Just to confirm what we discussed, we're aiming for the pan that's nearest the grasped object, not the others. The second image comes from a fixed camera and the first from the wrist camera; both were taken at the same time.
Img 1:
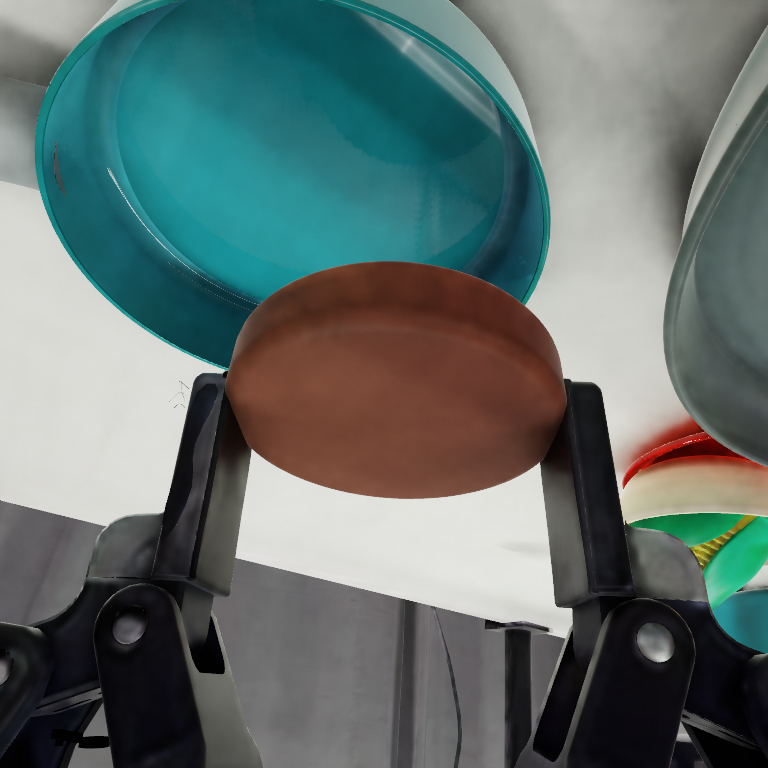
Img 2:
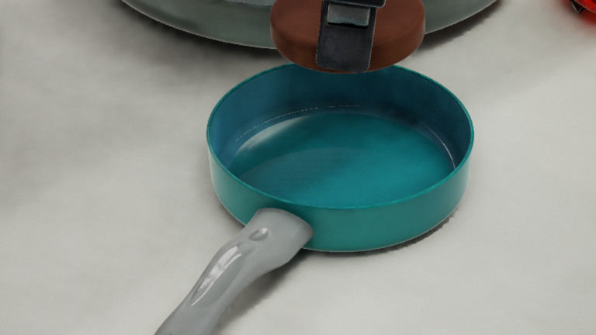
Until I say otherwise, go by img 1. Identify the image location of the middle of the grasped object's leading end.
(398, 375)
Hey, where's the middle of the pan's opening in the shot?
(300, 258)
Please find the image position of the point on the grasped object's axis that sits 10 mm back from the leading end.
(396, 417)
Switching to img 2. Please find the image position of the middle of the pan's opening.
(340, 129)
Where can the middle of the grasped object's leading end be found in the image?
(347, 35)
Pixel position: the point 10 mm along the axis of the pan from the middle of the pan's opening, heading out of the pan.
(340, 109)
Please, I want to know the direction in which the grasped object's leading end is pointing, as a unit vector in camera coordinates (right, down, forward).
[0.04, 0.82, 0.57]
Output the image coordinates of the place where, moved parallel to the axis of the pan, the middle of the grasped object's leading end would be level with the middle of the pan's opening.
(347, 97)
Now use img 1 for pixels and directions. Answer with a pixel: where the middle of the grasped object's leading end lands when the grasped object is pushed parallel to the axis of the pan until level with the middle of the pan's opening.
(404, 264)
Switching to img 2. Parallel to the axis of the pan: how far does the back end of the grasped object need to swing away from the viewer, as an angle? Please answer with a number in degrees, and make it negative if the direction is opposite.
0
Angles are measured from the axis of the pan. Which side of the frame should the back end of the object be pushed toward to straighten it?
Right
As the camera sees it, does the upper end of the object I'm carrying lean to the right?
No
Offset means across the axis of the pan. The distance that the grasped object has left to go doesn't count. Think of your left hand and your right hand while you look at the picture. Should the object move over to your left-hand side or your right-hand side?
It should move over to the left-hand side.
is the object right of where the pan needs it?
yes
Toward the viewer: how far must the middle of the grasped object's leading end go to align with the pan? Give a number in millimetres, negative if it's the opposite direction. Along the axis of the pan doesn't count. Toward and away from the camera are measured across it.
24
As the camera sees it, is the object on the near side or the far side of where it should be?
the far side
